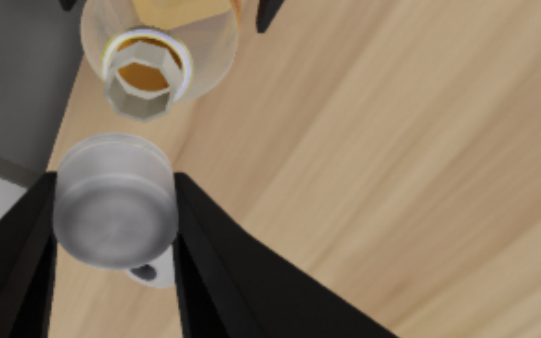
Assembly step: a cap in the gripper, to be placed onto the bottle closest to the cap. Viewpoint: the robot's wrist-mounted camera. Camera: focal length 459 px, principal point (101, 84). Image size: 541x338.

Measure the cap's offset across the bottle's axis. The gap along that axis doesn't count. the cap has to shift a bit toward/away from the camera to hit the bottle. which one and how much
toward, 4.7 mm
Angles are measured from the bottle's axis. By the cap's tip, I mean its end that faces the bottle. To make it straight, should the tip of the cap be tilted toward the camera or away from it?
The tip should be tilted 6° toward the camera.
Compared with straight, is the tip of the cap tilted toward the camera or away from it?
The tip is tilted 6° away from the camera.
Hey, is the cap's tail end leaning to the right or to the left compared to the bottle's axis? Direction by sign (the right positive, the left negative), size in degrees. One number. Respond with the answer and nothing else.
11
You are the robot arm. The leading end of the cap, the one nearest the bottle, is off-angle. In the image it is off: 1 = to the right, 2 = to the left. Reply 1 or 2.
2
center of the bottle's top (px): (138, 91)
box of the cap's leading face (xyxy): [55, 132, 173, 225]
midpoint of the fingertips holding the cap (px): (114, 190)
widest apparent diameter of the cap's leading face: 118 px
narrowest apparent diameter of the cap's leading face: 93 px
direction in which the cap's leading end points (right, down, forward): [0.02, -0.46, 0.89]
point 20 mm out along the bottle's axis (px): (127, 127)
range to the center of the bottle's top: 14.6 cm
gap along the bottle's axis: 37.3 mm
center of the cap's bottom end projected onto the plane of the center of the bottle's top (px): (138, 104)
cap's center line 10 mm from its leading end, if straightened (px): (105, 210)
